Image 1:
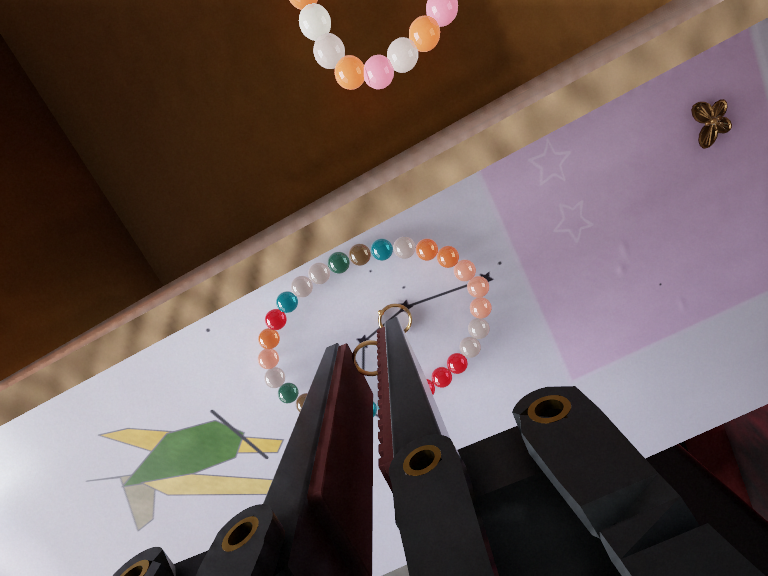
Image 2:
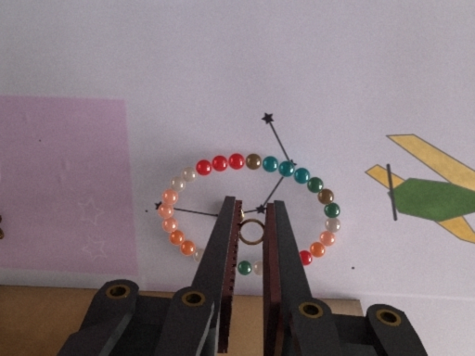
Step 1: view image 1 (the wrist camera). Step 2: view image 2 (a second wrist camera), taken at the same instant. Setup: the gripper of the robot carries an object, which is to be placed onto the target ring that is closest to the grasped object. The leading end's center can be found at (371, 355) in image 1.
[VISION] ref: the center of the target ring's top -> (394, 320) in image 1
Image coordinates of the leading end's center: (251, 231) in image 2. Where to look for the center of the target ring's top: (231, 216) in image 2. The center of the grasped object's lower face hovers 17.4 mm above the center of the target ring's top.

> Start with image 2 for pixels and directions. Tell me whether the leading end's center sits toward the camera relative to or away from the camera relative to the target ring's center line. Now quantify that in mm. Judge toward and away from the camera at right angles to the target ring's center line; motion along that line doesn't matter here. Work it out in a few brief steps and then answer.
Image 2: leading end at (251, 231), target ring at (231, 216)
Image 1: leading end at (371, 355), target ring at (394, 320)
Let g be the gap along the axis, d the offset away from image 2's camera, and s the offset to the right in image 2
s ≈ 10.0 mm
In image 2 it looks 5.0 mm out along the axis: 0.45 g + 0.89 d - 0.05 s = 5.0
In image 1 it looks 10.5 mm out along the axis: 0.32 g - 0.91 d + 0.24 s = 10.5
Solving: g = 17.6 mm, d = -2.7 mm
Final answer: Toward, 2.7 mm
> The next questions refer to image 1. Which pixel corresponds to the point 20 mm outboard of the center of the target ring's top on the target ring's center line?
(397, 340)
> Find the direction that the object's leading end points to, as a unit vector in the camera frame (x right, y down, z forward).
[-0.04, -0.30, 0.95]
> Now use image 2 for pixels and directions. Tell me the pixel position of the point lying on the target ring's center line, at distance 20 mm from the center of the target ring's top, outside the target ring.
(228, 236)
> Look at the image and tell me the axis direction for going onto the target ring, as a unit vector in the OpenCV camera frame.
[0.06, -0.36, 0.93]
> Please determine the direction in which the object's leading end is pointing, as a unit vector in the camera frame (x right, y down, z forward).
[0.05, -0.30, 0.95]
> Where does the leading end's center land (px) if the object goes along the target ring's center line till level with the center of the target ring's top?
(252, 214)
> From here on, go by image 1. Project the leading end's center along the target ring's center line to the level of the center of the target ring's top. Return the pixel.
(372, 336)
